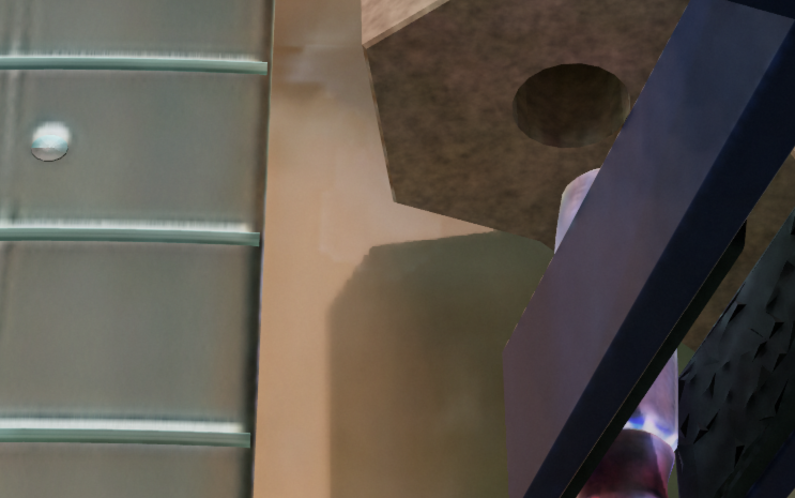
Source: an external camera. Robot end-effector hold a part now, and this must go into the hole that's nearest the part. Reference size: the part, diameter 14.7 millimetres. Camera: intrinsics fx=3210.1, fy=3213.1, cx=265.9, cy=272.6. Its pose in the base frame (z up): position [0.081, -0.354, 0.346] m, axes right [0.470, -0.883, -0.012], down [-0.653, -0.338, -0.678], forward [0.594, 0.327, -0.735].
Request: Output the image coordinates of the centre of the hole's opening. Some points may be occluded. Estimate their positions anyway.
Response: [571, 106]

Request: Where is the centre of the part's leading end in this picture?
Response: [610, 190]

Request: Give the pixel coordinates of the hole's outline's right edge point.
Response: [630, 100]

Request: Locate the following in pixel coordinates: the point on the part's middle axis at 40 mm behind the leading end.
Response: [620, 460]

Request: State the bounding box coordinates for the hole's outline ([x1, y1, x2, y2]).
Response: [512, 63, 629, 147]

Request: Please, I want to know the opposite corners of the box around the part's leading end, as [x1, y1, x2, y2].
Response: [561, 161, 659, 218]

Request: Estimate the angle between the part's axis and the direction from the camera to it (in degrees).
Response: 54°

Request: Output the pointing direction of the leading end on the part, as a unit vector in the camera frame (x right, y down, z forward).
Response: [0.03, -0.82, 0.57]

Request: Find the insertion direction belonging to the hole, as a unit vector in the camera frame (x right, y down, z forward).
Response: [0.01, -0.74, 0.68]

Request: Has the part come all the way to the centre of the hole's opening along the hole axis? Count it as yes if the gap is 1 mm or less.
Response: No

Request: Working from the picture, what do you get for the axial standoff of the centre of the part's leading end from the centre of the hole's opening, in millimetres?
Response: 18.6 mm

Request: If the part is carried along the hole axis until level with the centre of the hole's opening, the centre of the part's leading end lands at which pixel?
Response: [601, 87]

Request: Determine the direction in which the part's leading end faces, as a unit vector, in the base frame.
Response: [0.89, 0.44, 0.14]

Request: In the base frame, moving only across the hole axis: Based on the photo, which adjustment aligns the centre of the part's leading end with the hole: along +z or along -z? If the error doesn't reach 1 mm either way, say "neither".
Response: -z

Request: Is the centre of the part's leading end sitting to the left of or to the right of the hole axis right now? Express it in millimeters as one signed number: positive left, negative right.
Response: -4.1

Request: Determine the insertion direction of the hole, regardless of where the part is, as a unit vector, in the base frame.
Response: [0.89, 0.46, 0.00]

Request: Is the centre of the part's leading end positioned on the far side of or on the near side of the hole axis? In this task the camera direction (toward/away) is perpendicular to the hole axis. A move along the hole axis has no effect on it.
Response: Near side

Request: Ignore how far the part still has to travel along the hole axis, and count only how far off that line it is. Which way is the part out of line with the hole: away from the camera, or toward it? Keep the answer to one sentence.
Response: It is out of line toward the camera.

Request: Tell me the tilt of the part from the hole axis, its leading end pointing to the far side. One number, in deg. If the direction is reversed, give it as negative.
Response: -8

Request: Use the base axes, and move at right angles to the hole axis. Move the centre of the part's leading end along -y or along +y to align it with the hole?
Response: +y
